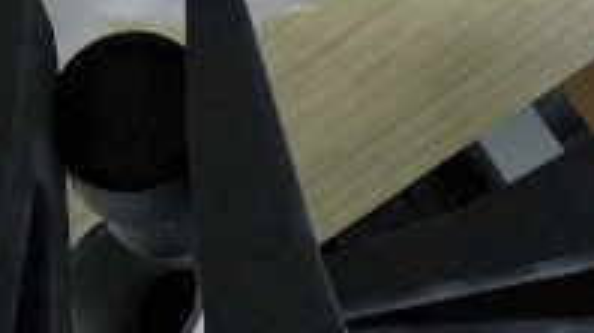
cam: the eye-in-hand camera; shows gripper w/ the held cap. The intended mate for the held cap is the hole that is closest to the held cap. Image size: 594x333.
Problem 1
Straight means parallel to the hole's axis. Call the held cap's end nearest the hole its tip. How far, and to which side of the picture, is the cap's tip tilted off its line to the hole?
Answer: 8.2° to the left
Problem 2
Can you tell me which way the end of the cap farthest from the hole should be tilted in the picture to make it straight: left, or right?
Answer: Left
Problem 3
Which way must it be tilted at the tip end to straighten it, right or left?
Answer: right
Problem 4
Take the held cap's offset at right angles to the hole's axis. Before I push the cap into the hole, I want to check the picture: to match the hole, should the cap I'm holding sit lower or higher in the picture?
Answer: lower
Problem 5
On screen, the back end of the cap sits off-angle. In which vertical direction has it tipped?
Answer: Up
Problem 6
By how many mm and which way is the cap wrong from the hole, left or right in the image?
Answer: 4 mm right
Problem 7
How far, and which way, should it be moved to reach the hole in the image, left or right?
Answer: 4 mm left
